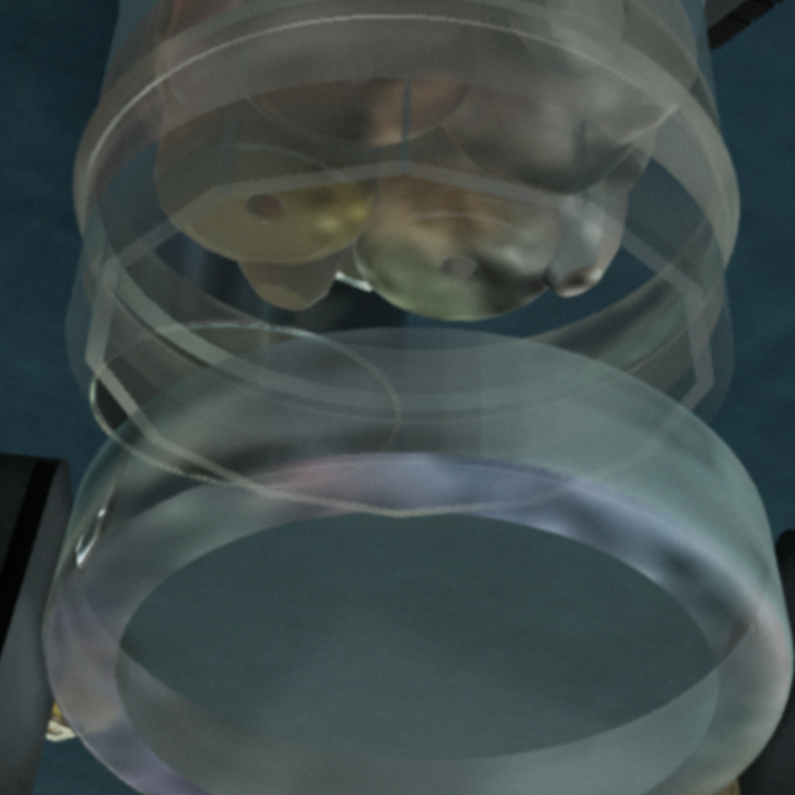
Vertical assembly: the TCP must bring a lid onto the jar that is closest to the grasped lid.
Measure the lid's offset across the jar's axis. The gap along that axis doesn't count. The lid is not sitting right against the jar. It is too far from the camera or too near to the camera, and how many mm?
Too far from the camera, by 11.7 mm.
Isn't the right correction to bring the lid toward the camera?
Yes
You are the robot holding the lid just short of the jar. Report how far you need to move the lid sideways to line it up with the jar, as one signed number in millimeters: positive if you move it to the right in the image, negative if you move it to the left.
-2.7 mm
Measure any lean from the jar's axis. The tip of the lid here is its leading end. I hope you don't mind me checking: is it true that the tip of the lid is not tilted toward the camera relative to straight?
Yes
